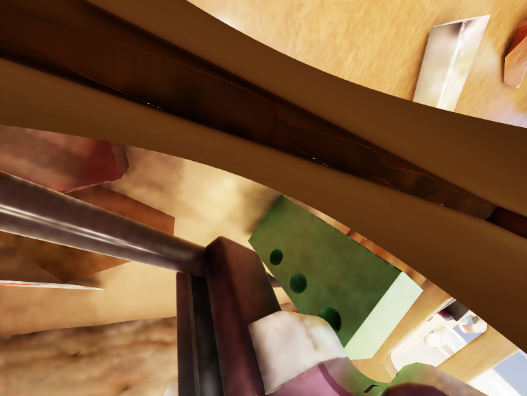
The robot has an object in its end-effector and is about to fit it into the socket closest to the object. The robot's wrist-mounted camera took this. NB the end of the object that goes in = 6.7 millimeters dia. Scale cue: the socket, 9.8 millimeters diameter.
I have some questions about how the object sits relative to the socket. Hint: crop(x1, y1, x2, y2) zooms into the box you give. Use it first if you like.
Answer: crop(230, 220, 330, 320)
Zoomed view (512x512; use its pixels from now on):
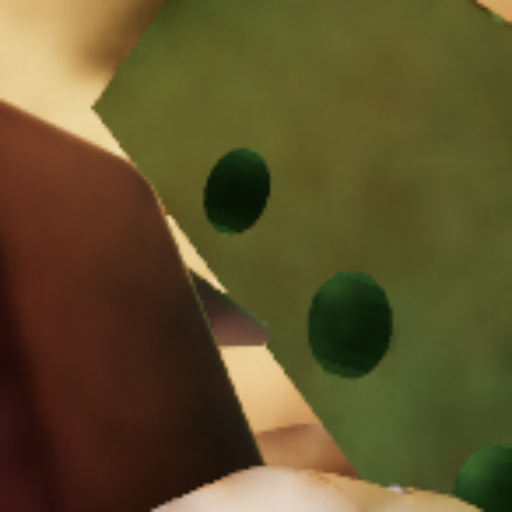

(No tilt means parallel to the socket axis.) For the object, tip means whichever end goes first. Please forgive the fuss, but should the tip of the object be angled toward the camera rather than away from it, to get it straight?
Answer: Yes

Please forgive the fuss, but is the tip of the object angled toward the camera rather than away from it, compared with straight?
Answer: No

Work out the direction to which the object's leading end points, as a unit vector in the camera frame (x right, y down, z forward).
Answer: [0.58, 0.46, 0.68]

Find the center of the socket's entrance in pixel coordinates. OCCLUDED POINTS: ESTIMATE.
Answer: (348, 323)

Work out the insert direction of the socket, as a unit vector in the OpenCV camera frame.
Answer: [0.67, 0.45, 0.59]

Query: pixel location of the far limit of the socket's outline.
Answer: (308, 311)

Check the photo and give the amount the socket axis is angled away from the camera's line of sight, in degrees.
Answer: 35.2 degrees

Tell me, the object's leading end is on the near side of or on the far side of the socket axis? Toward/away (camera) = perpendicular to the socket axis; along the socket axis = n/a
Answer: far side

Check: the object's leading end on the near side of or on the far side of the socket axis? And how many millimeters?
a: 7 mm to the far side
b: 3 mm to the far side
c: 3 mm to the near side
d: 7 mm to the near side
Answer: b

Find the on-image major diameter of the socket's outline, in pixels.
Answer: 110 px

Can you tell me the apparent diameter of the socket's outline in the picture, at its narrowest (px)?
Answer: 85 px

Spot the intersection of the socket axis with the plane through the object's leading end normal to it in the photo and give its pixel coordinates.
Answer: (293, 304)

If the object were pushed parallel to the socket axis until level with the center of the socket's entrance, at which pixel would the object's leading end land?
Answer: (318, 351)

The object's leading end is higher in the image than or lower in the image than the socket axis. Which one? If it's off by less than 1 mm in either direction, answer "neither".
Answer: lower

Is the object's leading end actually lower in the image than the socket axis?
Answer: yes

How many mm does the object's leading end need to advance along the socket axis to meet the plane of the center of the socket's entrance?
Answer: 9 mm
